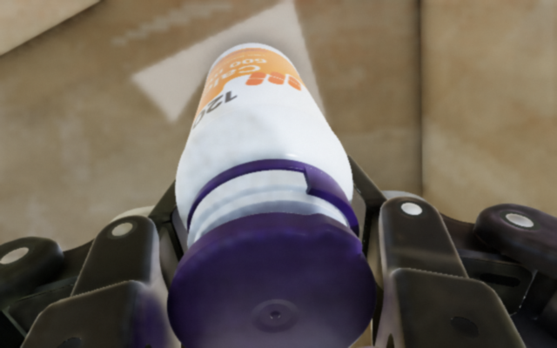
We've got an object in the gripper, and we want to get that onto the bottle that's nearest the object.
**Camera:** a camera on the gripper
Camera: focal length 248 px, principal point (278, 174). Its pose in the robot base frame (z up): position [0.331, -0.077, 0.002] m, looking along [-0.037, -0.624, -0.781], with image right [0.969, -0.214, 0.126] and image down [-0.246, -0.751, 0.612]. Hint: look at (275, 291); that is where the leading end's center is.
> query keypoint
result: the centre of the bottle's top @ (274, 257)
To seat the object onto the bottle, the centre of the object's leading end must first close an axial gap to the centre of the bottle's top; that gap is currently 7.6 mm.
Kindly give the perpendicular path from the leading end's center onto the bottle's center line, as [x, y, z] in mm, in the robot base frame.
[0.6, -0.1, 0.0]

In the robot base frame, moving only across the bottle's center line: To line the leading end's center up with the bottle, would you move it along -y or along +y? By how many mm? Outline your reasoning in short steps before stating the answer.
Move right ≈ 0.7 mm, along [0.99, -0.16, 0.00]
Move to the far side ≈ 0.0 mm, along [-0.16, -0.99, 0.00]
y: 0.7 × -0.16 + 0.0 × -0.99 = -0.1 mm
So: 0.1 mm -y

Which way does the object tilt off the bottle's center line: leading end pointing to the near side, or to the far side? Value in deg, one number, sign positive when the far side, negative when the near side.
+14

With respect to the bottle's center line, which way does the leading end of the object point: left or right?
Right

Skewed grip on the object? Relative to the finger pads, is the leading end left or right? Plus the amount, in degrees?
2° left

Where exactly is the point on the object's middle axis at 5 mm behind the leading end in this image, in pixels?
(277, 314)

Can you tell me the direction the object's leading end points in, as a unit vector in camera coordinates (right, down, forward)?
[-0.07, -0.41, 0.91]

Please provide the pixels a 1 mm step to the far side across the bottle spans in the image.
2.6

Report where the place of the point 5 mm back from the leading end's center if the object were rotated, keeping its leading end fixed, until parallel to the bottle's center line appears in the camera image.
(278, 318)

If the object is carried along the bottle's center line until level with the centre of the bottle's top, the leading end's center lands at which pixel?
(271, 258)

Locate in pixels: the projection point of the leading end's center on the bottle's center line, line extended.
(278, 291)

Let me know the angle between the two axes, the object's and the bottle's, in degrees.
14
